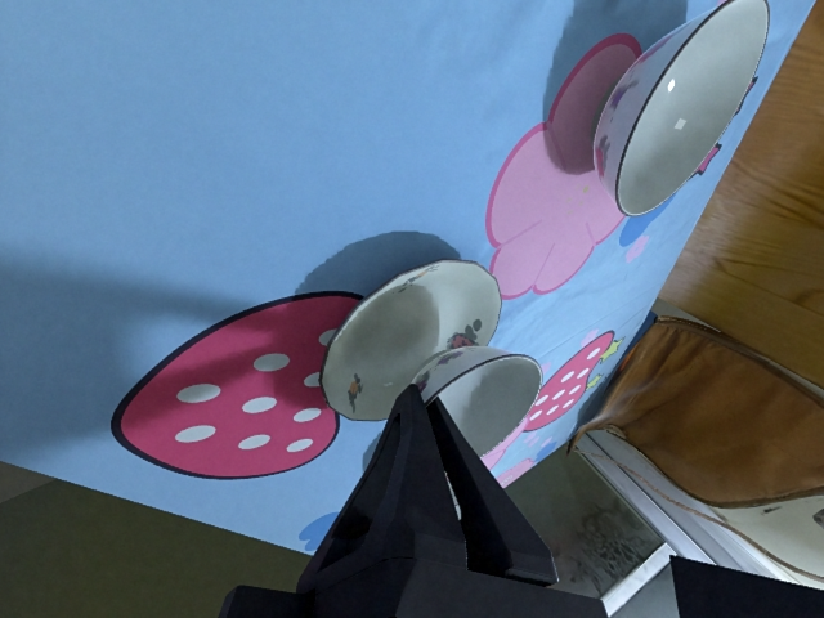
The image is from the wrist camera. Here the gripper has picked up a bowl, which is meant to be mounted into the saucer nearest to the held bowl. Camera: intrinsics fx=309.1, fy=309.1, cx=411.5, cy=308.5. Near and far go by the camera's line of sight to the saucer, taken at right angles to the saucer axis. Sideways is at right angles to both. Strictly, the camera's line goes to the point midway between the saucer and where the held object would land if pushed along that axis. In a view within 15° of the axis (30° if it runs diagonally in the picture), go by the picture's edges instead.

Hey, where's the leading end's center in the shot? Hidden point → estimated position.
(439, 374)

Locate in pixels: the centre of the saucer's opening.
(422, 351)

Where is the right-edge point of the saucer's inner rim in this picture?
(498, 290)

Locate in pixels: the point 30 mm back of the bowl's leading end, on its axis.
(467, 412)

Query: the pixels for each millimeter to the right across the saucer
1.8

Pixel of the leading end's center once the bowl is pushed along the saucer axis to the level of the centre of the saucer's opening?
(435, 369)

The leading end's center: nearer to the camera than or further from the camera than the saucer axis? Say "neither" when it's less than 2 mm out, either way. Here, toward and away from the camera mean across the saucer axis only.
further

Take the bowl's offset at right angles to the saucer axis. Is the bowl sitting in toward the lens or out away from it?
out

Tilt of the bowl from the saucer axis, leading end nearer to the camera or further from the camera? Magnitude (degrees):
further, 5°

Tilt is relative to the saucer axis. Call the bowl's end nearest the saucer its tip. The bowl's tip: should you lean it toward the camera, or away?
toward
